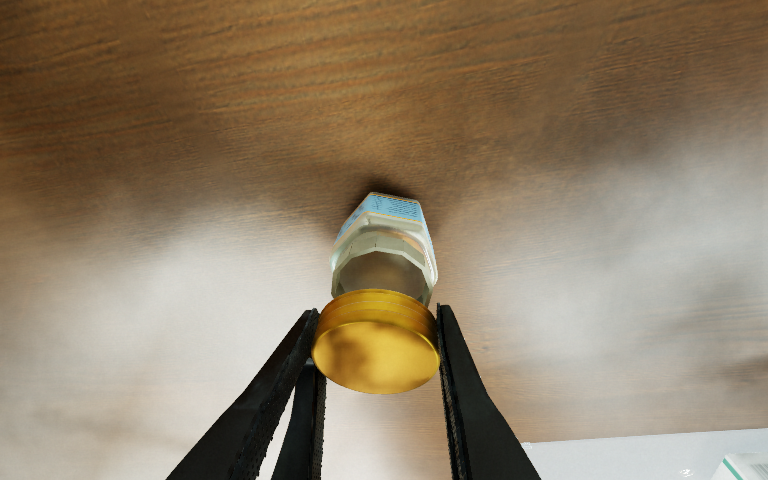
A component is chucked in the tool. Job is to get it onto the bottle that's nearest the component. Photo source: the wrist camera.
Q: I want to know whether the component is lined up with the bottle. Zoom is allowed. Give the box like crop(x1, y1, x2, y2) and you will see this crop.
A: crop(270, 240, 460, 430)
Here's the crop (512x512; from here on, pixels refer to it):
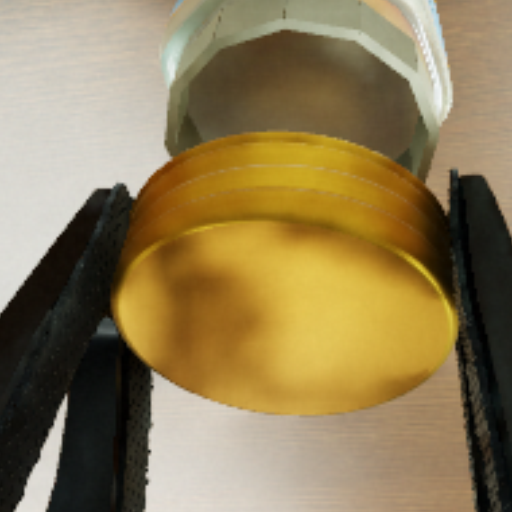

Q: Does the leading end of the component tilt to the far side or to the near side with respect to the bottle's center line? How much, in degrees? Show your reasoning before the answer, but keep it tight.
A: If it were straight, the component would be seen about 46° from end-on
It's seen about 53° from end-on
Its rear end leans 53 - 46 = 7° to the far side, so its leading end points to the near side
Answer: 7° to the near side

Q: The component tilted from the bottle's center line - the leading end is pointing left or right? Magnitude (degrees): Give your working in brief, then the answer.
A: Leading end at (290, 246)
10 mm back along its center line: (283, 318)
If it were straight, that would be at (284, 312)
The difference has a component of 0.1 px left
At about 8.67 px/mm, that's 0.1 / 8.67 = 0.0 mm
Its rear end leans asin(0.0 / 10) = 0° that way
Answer: 0°

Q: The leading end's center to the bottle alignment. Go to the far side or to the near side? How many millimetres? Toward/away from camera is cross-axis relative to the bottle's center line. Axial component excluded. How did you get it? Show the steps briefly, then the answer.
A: Leading end at (290, 246), bottle at (300, 139)
Gap along the axis ≈ 6.9 mm
Pushed straight on, it lands at (294, 208)
Its miss has a component of 69.0 px to the far side
Scale that way ≈ 5.92 px/mm
Offset = 69.0 / 5.92 = 11.7 mm
Answer: 11.7 mm to the near side
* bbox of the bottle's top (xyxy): [165, 20, 438, 240]
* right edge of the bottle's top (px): (437, 153)
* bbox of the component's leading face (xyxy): [129, 128, 454, 339]
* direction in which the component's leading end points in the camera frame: [0.06, -0.56, 0.82]
